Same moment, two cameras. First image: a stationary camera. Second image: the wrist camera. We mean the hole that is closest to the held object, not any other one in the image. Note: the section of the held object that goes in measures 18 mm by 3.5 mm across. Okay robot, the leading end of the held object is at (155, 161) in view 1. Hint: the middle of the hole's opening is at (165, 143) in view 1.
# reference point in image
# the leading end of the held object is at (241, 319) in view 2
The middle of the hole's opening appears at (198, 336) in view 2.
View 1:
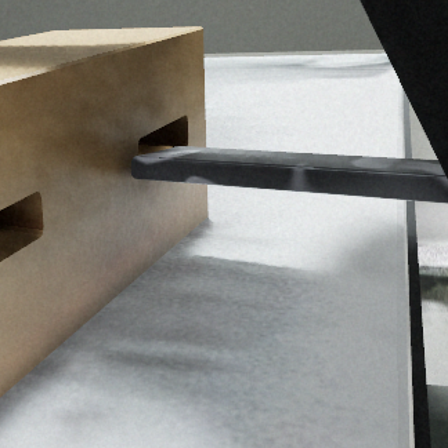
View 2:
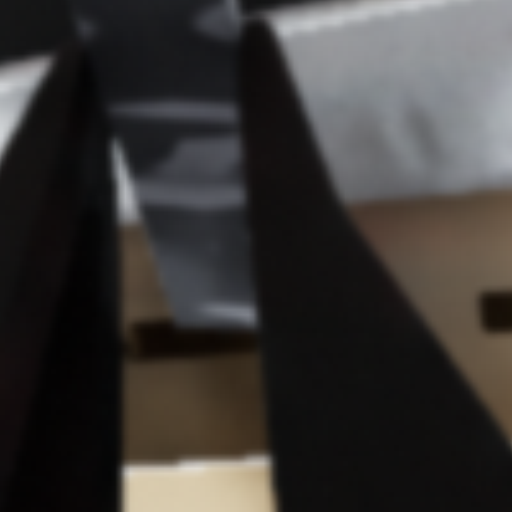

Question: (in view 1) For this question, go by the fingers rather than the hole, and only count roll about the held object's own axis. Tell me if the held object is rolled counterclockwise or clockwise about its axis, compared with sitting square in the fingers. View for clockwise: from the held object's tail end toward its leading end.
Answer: Clockwise
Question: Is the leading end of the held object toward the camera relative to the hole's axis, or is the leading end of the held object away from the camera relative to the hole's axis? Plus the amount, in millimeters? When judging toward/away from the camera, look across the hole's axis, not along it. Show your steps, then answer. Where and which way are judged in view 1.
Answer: View 1: leading end at (155, 161), hole at (165, 143)
View 2: leading end at (241, 319), hole at (198, 336)
Let g be the gap along the axis, d the offset away from view 1's camera, and s the offset downward in view 1
s ≈ 3.0 mm
In view 1 it looks -1.3 mm out along the axis: 0.92 g + 0.39 d = -1.3
In view 2 it looks 6.1 mm across the axis (right is positive): -0.87 d + 0.5 s = 6.1
Solving: g = 0.8 mm, d = -5.3 mm
Final answer: 5.3 mm toward
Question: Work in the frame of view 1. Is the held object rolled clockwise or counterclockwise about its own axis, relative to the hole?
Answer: Clockwise
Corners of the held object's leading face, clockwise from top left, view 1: (131, 155), (176, 145), (176, 166), (130, 179)
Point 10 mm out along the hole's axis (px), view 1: (225, 146)
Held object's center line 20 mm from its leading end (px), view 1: (286, 169)
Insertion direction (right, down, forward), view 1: [-0.85, -0.05, 0.52]
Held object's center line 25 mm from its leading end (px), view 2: (211, 213)
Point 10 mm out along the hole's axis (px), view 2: (187, 296)
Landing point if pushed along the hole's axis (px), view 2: (242, 322)
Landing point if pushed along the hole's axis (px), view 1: (150, 160)
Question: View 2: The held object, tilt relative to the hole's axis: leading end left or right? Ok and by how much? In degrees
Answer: 1 deg right
